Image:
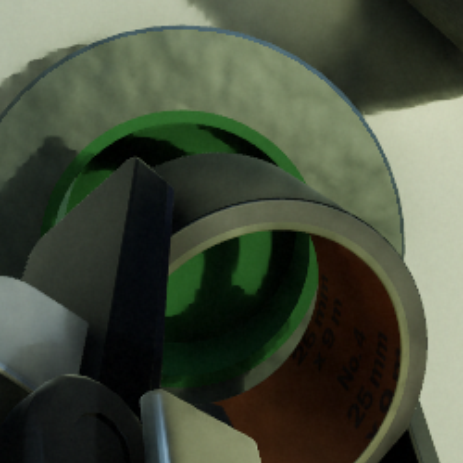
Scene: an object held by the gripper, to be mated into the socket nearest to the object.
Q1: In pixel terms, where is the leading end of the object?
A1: (208, 292)
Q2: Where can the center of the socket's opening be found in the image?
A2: (181, 250)
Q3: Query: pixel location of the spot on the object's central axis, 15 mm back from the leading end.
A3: (238, 337)
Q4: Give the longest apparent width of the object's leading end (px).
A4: 291
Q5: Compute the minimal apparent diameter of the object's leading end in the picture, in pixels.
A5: 258
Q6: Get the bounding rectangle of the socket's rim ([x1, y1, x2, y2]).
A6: [52, 123, 309, 375]
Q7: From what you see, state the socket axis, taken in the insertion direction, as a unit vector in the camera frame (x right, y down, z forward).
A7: [0.00, -0.07, 1.00]
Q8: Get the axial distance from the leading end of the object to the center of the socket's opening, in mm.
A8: 26
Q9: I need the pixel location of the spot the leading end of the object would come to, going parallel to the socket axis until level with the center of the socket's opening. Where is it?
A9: (201, 245)
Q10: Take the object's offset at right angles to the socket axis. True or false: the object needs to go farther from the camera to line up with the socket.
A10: True
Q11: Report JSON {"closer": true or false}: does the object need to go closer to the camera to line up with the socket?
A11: {"closer": false}
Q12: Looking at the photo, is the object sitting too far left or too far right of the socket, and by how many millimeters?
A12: Too far right, 4 mm
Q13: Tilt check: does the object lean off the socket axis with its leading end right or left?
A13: Left
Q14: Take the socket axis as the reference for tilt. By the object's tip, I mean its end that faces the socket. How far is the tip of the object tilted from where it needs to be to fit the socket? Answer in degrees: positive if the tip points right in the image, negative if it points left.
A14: -13°
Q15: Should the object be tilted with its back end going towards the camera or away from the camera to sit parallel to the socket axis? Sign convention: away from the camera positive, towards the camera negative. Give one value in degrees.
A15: -5
